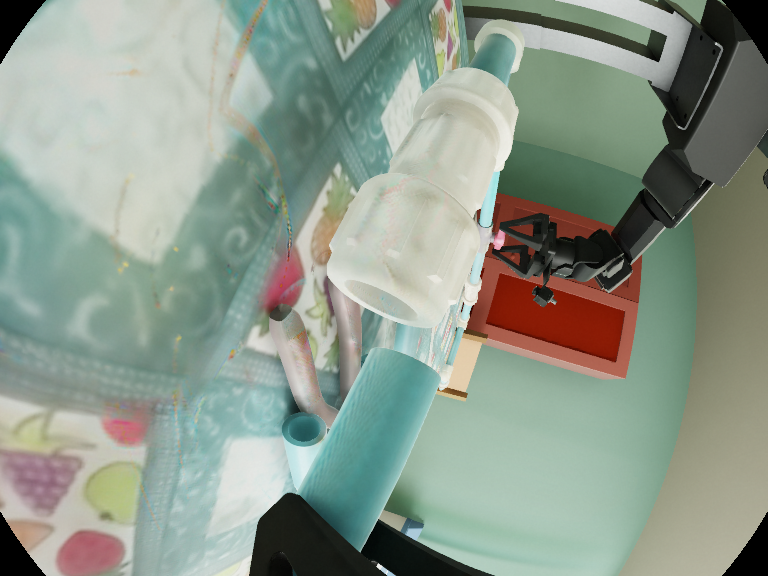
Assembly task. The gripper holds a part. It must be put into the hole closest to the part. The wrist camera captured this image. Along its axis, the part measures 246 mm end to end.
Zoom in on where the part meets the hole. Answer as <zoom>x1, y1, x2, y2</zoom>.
<zoom>220, 186, 610, 576</zoom>
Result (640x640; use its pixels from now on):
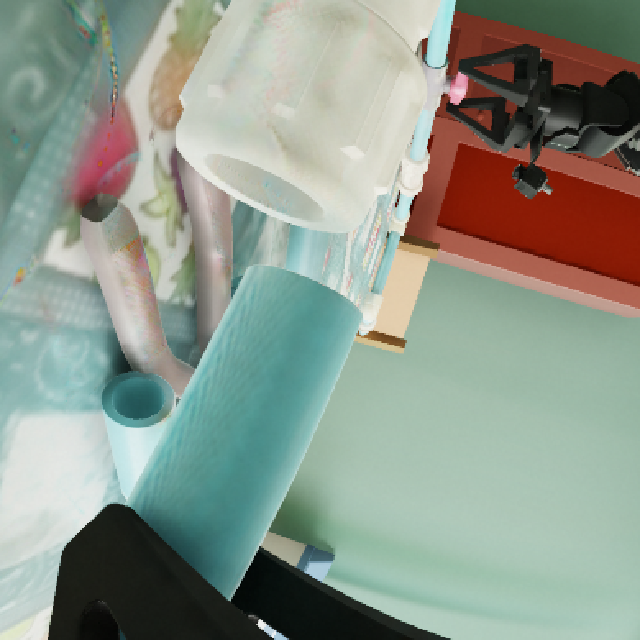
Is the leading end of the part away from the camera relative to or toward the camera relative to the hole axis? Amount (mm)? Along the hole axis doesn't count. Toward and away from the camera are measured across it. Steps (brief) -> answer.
Leading end at [306, 290], hole at [263, 190]
Gap along the axis ≈ 11.7 mm
Pushed straight in, it lands at [334, 227]
Its miss has a component of 4.1 px away from the camera
Scale that way ≈ 1.46 px/mm
Offset = 4.1 / 1.46 = 2.8 mm
Final answer: Away, 2.8 mm
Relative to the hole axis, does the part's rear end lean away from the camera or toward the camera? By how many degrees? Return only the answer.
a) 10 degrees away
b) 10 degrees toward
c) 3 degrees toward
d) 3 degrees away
b
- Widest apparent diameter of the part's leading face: 125 px
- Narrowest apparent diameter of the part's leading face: 35 px
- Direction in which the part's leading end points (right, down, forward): [0.42, -0.79, 0.45]
